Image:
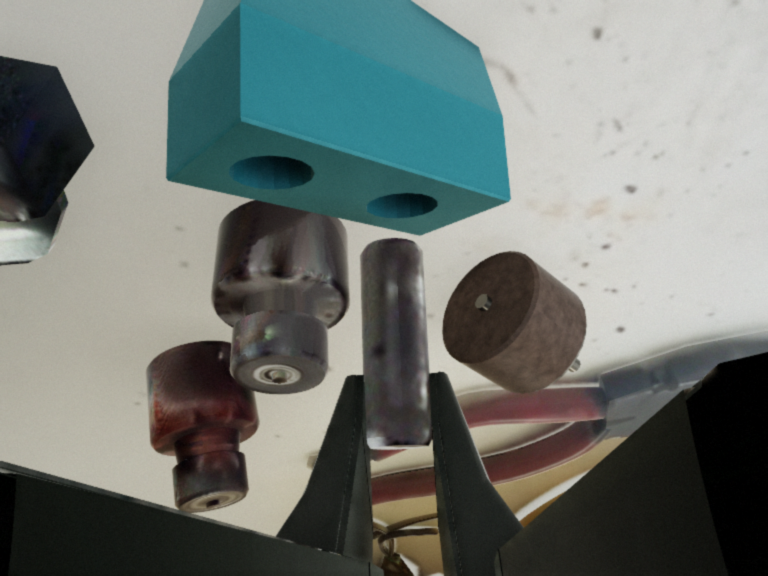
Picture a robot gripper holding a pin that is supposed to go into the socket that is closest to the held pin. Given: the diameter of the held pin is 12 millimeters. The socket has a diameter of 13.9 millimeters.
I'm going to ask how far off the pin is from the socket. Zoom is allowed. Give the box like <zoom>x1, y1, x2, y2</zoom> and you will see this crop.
<zoom>160, 140, 540, 520</zoom>
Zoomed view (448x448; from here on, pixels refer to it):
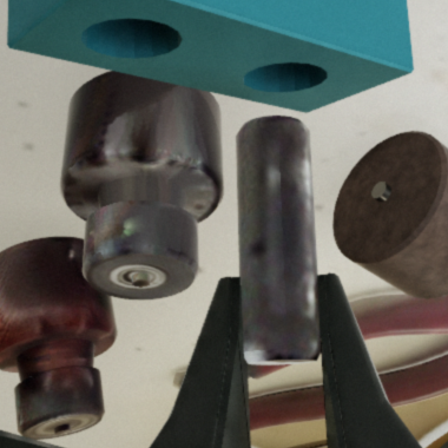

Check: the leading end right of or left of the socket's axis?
Left

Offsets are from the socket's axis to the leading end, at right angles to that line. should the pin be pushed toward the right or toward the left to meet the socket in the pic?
toward the right
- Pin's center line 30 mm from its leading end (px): [280, 311]
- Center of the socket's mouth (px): [285, 78]
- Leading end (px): [272, 127]
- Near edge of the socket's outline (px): [284, 62]
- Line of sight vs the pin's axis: 68.6°
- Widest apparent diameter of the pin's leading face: 73 px
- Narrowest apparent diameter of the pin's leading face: 27 px
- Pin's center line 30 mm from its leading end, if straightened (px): [283, 312]

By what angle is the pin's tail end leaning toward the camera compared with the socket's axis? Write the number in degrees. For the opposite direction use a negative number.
+4.9
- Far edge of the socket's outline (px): [285, 92]
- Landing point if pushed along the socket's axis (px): [270, 80]
